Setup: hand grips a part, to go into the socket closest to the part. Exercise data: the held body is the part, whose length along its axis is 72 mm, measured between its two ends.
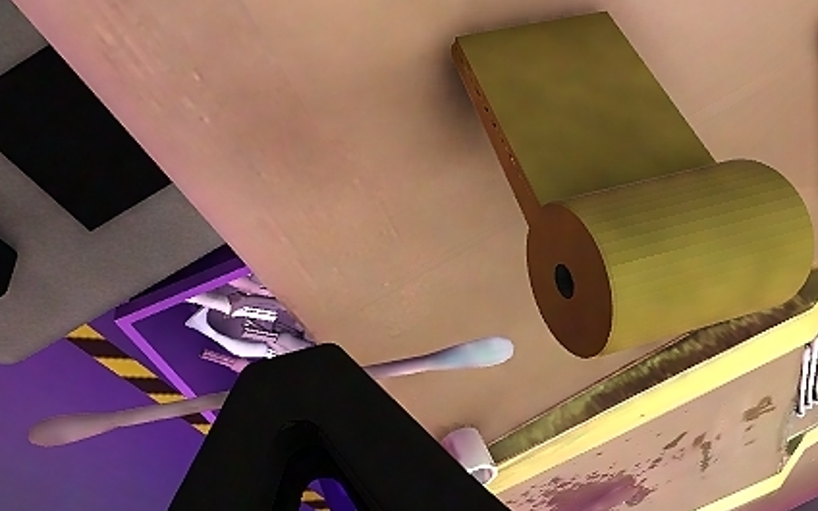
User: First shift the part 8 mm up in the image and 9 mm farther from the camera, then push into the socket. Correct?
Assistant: Not yet. Swing the part's tail end 4.7 degrees down in the image and 9.5 degrees closer to the camera, pivoting on its leading end. Then make that move, and guide it straight in.
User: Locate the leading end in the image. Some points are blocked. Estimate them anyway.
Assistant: (514, 346)
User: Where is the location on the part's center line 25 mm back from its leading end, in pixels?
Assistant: (346, 376)
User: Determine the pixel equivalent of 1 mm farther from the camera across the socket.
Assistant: 2.9
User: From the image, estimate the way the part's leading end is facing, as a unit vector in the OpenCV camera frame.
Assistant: [0.98, -0.18, -0.01]
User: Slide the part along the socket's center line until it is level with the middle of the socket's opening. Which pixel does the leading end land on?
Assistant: (605, 321)
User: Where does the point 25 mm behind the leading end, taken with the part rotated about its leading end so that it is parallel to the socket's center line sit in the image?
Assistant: (349, 392)
